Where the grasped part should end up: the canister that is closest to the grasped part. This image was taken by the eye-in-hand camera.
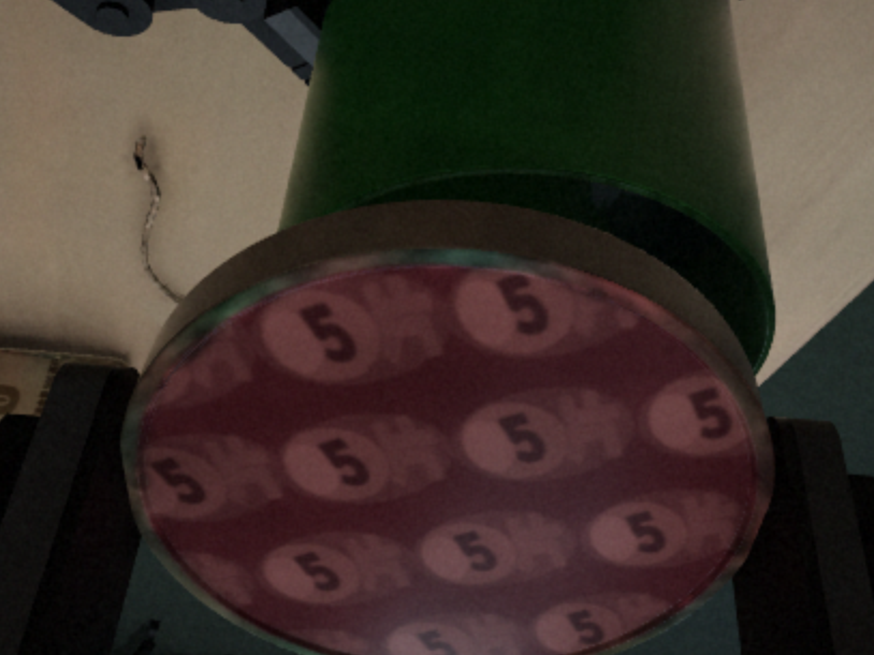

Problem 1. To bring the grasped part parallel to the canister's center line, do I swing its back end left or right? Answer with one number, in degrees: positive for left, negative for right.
1

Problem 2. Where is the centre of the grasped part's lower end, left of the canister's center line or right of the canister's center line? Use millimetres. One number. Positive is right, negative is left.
-7.4

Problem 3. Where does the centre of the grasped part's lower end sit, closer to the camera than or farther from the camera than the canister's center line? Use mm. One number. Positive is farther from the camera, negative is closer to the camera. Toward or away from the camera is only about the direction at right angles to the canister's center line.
-5.6

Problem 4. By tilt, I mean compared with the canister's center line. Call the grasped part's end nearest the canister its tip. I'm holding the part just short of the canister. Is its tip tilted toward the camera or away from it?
Away from the camera.

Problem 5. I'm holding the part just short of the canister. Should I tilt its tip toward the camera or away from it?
Toward the camera.

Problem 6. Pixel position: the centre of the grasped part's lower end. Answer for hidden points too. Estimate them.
x=454, y=454

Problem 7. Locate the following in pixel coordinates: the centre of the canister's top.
x=519, y=346

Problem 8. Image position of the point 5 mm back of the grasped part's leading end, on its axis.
x=452, y=487

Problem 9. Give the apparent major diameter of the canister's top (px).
516 px

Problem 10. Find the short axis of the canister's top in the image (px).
292 px

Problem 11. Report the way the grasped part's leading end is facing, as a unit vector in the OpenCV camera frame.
[-0.01, -0.64, 0.77]

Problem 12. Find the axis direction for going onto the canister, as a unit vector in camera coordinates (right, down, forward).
[0.01, -0.81, 0.58]

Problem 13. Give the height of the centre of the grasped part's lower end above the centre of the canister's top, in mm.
19.1 mm

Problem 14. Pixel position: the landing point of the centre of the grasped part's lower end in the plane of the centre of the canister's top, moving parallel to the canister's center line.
x=463, y=319

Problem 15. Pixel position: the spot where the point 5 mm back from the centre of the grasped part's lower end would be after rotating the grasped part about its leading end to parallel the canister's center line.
x=452, y=493

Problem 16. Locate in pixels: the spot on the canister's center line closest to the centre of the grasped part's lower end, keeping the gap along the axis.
x=516, y=478

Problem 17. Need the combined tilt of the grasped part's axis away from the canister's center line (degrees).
15 degrees
